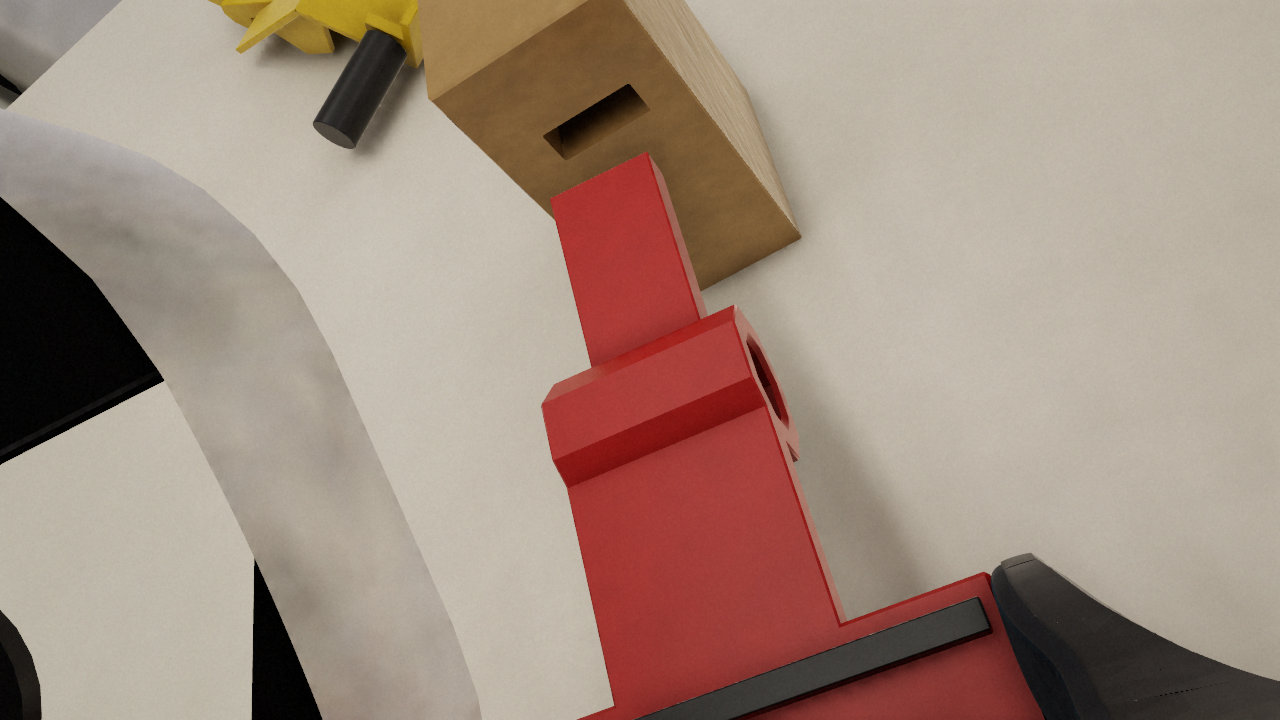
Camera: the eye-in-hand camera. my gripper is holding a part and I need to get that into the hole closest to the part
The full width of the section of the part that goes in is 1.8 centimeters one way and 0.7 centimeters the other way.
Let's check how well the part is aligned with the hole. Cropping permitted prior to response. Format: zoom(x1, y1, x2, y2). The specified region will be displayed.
zoom(300, 0, 990, 690)
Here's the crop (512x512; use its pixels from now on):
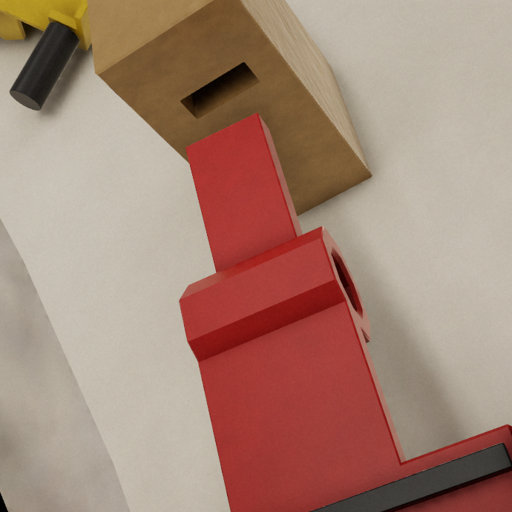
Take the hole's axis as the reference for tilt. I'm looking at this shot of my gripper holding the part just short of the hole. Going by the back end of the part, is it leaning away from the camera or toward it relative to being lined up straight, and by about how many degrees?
Away from the camera, 5°
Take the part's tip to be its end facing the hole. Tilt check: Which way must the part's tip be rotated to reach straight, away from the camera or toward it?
The tip must be rotated 5° away from the camera.
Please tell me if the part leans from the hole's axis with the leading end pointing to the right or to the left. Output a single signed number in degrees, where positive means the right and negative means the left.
-2
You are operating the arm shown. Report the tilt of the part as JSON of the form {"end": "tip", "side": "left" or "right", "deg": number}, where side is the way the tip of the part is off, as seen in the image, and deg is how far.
{"end": "tip", "side": "left", "deg": 2}
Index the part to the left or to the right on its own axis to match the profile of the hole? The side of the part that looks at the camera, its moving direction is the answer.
left
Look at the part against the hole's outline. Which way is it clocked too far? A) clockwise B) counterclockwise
A
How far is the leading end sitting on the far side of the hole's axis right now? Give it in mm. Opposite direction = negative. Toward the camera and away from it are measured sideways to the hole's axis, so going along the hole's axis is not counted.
-6.9
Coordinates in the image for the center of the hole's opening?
(220, 91)
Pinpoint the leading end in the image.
(227, 137)
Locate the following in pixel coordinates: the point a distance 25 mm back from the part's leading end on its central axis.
(252, 227)
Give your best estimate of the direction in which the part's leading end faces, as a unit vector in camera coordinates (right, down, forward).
[-0.23, -0.82, 0.53]
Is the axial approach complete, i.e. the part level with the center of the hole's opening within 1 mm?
no
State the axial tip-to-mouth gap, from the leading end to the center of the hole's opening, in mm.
23.5
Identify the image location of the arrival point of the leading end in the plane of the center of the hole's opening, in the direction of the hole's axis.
(211, 70)
